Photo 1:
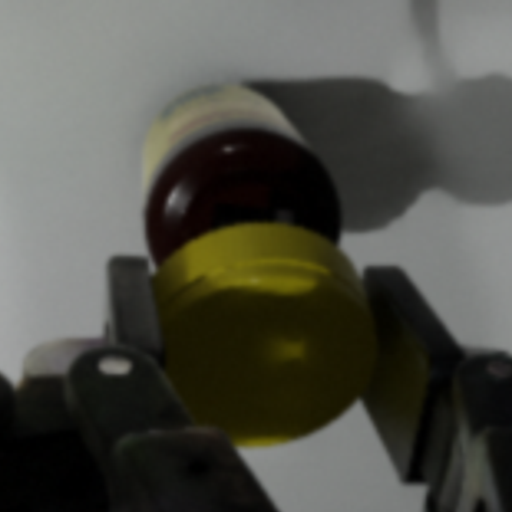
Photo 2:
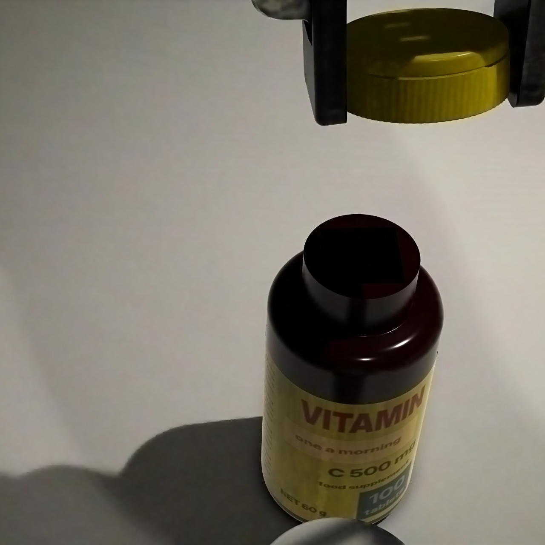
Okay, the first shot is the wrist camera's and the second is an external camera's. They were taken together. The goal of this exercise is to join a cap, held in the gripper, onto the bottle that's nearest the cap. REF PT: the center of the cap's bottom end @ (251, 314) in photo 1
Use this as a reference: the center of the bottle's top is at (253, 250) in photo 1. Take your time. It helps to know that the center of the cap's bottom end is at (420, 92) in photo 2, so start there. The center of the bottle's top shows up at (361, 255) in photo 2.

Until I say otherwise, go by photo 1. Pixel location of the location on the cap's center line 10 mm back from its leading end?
(259, 353)
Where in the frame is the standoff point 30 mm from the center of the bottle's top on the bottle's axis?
(268, 293)
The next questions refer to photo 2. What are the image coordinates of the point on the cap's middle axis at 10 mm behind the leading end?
(420, 50)
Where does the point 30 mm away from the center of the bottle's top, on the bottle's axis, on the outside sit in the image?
(372, 173)
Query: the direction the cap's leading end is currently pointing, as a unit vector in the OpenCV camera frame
[0.08, 0.88, 0.48]
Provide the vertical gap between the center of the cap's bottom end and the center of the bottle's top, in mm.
61 mm
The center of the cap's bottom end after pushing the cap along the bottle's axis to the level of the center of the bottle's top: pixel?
(392, 271)
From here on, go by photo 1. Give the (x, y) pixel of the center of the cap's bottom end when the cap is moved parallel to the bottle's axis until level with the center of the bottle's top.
(224, 221)
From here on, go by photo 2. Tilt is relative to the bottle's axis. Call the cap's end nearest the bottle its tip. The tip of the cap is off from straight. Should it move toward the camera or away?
away
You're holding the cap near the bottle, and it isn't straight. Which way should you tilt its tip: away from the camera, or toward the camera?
away
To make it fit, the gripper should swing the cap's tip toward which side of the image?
Left
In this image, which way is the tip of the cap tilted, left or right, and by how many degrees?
Right, 9 degrees
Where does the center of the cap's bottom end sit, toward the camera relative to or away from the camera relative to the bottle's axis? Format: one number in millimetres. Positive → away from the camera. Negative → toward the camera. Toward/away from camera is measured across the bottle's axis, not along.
-4
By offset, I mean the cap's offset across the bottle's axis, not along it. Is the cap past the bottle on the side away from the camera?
No
